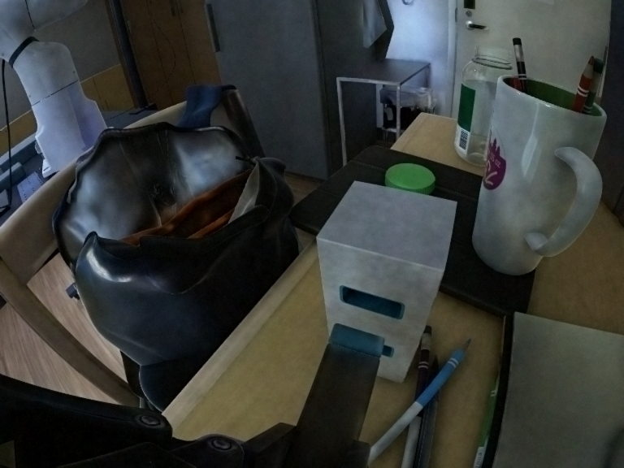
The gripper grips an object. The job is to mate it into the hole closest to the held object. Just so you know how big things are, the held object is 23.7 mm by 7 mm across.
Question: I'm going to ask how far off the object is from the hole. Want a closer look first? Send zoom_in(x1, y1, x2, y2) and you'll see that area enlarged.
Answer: zoom_in(190, 168, 490, 468)
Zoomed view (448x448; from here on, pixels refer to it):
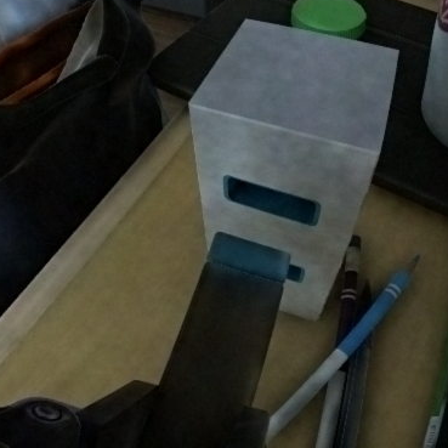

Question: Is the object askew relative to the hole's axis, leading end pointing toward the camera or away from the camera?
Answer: away

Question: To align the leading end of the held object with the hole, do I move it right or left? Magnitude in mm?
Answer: 1 mm left

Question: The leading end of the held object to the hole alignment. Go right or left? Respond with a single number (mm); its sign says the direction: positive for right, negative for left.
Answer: -1

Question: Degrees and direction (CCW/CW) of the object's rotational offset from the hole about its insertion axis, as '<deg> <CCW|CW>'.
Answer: 11 CW

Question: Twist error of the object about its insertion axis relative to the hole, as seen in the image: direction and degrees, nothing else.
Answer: clockwise 11°

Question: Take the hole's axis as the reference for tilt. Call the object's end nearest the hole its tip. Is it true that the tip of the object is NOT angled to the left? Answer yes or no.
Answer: no

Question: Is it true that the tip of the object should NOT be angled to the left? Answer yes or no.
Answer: yes

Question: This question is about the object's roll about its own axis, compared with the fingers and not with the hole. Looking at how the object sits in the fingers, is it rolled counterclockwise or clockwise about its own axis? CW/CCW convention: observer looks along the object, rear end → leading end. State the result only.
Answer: clockwise

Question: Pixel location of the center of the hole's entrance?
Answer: [270, 201]

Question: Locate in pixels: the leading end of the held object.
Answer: [252, 245]

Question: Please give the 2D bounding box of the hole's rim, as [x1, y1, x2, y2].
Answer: [227, 176, 317, 225]

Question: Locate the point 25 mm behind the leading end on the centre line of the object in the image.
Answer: [230, 320]

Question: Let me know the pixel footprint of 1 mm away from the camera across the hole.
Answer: 1.7

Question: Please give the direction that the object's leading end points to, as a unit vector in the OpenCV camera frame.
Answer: [0.32, -0.64, 0.70]

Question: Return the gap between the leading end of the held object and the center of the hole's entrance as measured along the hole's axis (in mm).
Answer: 17

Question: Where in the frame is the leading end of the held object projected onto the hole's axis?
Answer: [251, 244]
